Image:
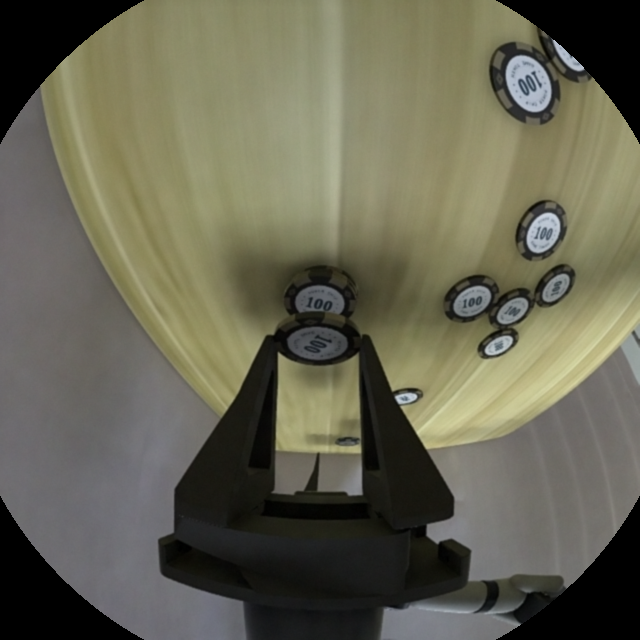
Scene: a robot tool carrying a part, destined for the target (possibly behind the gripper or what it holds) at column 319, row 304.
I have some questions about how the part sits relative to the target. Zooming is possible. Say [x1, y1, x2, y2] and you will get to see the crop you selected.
[230, 220, 400, 390]
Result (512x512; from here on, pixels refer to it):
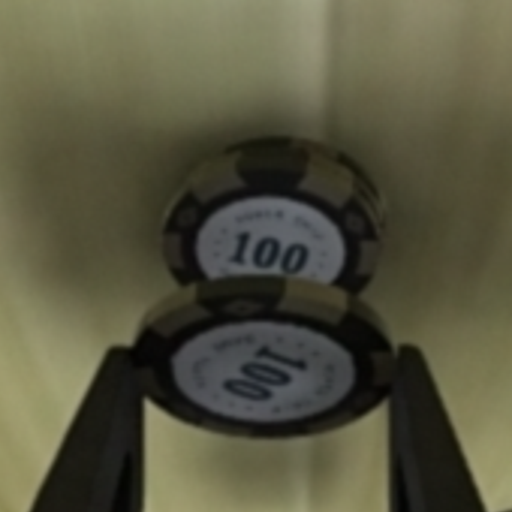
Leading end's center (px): (264, 358)
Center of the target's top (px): (270, 254)
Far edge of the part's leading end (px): (260, 423)
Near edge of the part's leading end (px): (269, 272)
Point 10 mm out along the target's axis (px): (267, 295)
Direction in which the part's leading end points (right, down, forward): [0.02, -0.79, 0.62]
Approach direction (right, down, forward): [0.04, -0.75, 0.66]
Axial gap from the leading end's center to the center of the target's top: 28.6 mm
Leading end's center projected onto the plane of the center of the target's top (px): (272, 229)
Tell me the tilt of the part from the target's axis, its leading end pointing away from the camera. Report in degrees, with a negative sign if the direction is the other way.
-3
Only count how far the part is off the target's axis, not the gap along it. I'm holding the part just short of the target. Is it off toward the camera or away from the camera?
It's off toward the camera.
